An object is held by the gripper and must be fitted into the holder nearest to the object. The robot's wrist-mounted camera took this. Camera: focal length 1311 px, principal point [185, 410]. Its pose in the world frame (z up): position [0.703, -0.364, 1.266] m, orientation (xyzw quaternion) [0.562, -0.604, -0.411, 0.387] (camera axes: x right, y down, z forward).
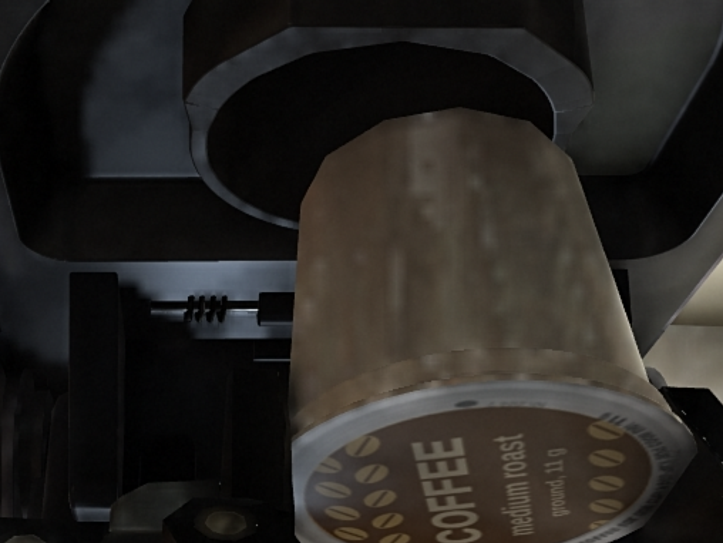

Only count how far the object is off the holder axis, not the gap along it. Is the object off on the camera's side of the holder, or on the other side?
the other side
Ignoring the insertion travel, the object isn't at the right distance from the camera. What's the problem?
It's too far from the camera.
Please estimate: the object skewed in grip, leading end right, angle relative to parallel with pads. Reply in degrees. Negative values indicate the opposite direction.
-3
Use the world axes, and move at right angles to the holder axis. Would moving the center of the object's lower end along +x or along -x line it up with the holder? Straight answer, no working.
+x
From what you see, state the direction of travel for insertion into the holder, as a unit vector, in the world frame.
[0.00, 0.00, -1.00]
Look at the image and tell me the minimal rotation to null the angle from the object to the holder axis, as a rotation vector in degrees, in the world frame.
[-1, -8, 0]
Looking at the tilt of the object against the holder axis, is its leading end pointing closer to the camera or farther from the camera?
farther
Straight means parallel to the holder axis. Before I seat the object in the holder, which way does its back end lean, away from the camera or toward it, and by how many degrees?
Toward the camera, by 8 degrees.
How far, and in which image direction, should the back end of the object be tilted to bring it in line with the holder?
2° to the left
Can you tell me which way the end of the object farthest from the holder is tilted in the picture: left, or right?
Right
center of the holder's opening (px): [377, 143]
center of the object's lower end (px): [436, 197]
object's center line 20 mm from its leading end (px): [453, 321]
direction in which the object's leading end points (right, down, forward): [-0.01, -0.87, 0.49]
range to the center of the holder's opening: 18.2 cm
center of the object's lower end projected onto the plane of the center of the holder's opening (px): [433, 159]
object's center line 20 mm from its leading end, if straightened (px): [447, 331]
